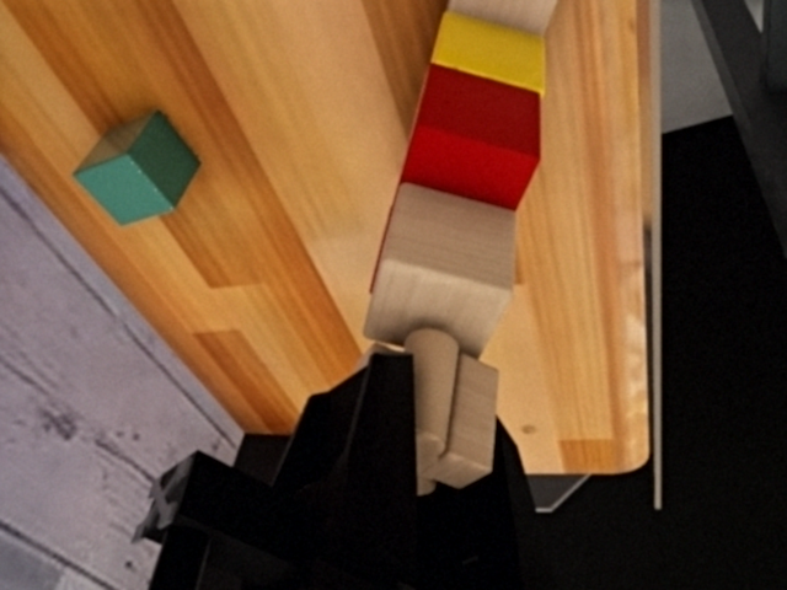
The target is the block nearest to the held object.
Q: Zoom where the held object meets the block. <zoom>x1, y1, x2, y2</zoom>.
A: <zoom>250, 220, 530, 500</zoom>
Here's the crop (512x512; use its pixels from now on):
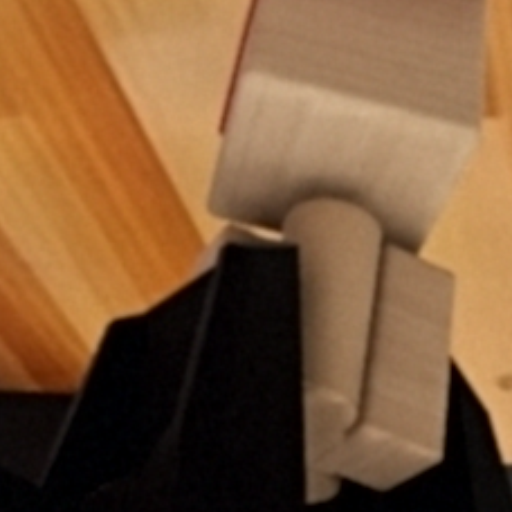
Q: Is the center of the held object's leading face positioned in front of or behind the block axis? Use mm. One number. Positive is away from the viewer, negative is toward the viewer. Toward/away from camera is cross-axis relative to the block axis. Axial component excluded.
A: 13
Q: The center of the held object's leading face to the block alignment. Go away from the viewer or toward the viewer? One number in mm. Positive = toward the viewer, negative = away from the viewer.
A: 13
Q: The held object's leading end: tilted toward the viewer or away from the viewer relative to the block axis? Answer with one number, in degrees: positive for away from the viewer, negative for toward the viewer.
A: -1.6
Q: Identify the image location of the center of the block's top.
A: (334, 182)
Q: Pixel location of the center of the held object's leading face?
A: (324, 264)
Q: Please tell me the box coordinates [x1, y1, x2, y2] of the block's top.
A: [203, 77, 484, 272]
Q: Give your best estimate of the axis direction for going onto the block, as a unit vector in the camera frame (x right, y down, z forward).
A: [0.15, -0.74, 0.66]
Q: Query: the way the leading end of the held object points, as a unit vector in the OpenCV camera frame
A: [0.17, -0.75, 0.63]
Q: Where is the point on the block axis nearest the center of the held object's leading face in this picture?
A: (331, 203)
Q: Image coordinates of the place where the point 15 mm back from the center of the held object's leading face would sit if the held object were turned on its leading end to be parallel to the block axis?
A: (310, 363)
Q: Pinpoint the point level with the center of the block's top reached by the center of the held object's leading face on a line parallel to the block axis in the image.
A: (327, 244)
